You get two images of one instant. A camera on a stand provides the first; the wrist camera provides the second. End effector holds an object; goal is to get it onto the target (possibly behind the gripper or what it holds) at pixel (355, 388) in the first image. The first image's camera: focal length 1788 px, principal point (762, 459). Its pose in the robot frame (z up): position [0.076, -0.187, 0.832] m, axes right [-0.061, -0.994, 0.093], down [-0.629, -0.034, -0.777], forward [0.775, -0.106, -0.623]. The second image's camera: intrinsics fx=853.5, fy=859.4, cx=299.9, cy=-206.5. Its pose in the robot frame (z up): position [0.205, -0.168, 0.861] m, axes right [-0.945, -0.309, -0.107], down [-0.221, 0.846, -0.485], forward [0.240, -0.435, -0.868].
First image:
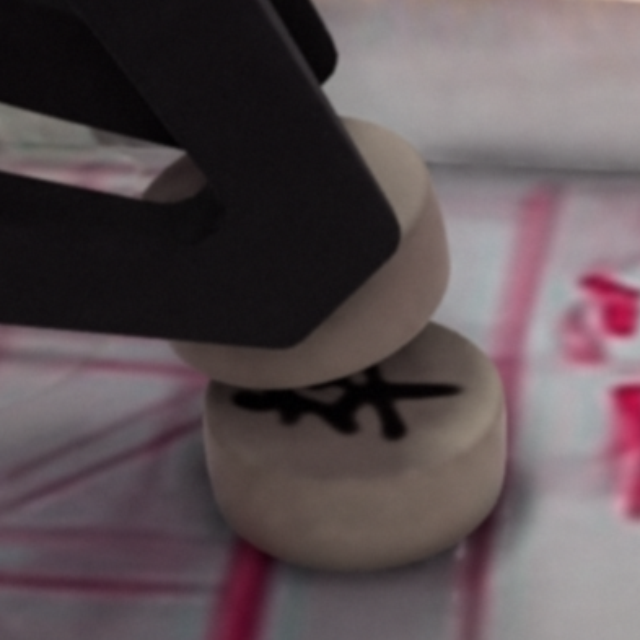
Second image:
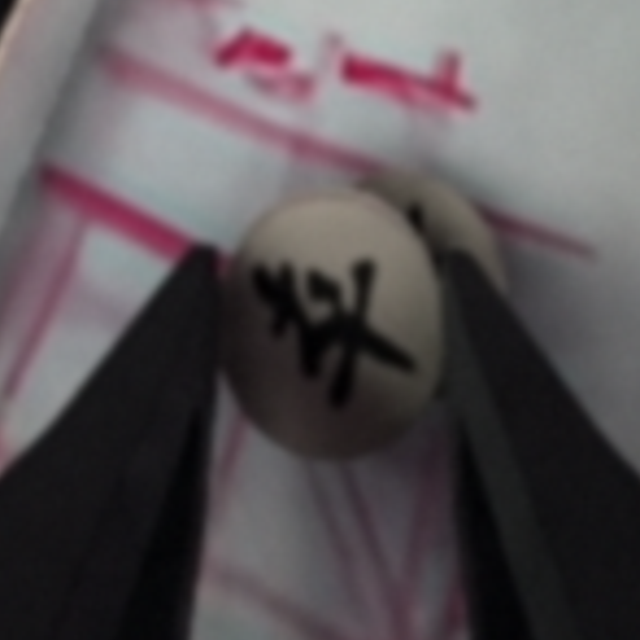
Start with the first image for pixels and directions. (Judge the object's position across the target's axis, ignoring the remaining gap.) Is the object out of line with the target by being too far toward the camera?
No

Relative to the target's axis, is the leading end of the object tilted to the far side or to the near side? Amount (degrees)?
Far side, 5 degrees

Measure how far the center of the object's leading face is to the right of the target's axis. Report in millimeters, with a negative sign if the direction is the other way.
-3.5

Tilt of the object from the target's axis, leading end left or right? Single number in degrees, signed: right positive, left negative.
+11

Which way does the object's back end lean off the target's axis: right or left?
Left
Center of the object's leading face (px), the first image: (308, 292)
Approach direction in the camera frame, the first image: [-0.09, 0.78, 0.62]
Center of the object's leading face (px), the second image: (331, 301)
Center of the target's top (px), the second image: (401, 281)
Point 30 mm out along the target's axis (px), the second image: (400, 283)
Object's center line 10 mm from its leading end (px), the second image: (330, 324)
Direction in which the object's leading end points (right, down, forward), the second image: [0.04, 0.30, 0.95]
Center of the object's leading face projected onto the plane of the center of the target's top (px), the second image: (334, 300)
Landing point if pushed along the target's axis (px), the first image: (311, 336)
